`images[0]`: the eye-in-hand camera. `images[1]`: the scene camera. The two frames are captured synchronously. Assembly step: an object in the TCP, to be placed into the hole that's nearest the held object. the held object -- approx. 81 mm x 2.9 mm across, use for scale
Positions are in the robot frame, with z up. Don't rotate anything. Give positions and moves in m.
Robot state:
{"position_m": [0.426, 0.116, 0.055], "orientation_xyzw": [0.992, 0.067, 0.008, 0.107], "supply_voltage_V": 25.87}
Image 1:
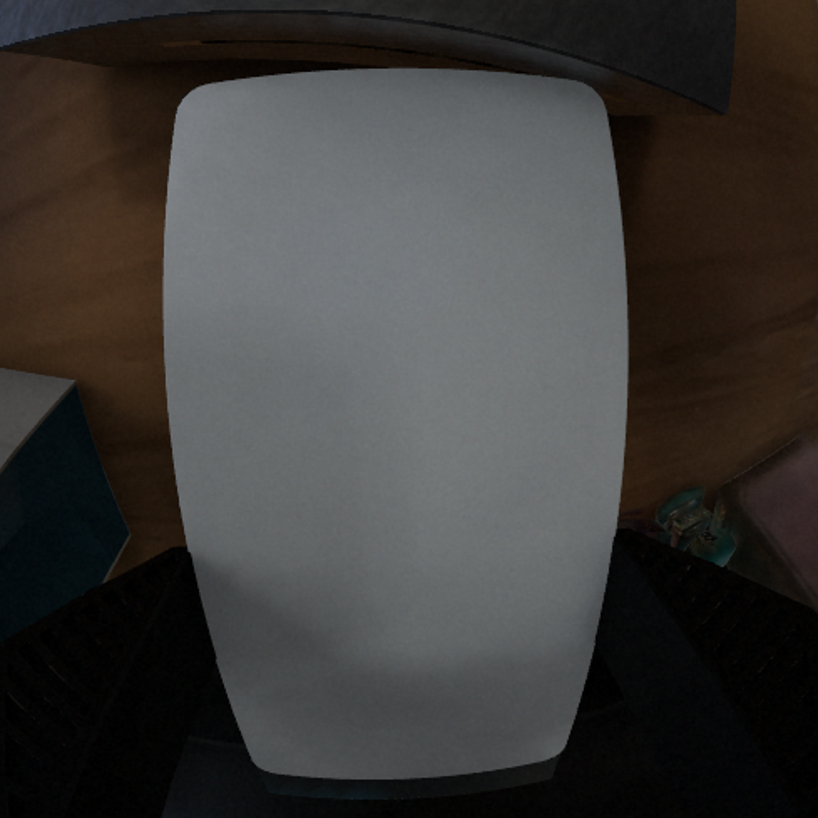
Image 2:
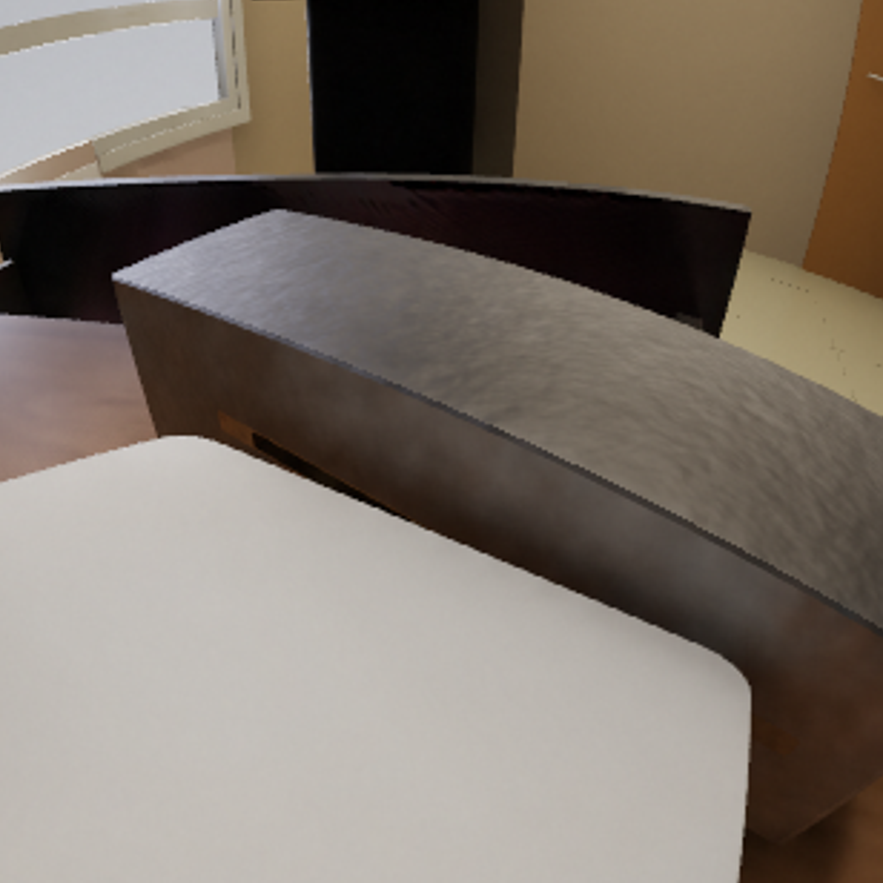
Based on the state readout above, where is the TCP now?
[0.426, 0.116, 0.055]

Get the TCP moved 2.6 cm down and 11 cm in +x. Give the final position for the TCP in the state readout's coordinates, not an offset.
[0.536, 0.116, 0.029]
